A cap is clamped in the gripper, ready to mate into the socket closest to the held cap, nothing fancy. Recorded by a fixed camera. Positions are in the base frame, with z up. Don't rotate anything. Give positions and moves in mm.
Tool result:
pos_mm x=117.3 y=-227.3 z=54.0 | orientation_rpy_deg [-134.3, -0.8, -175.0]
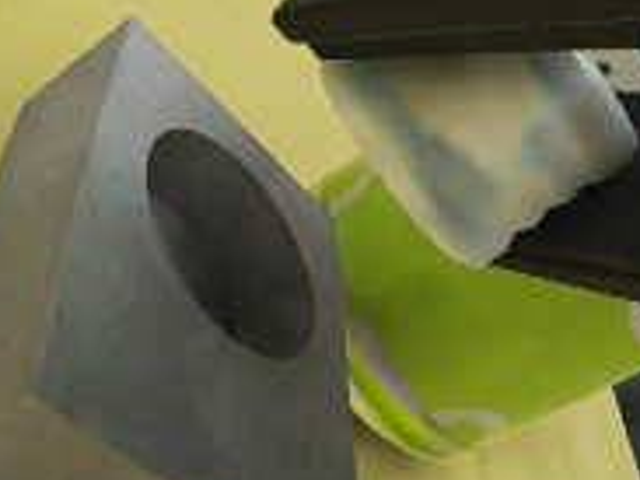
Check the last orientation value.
[-134.3, -0.8, -175.0]
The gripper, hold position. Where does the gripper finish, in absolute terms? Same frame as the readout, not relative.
x=117.3 y=-227.3 z=54.0
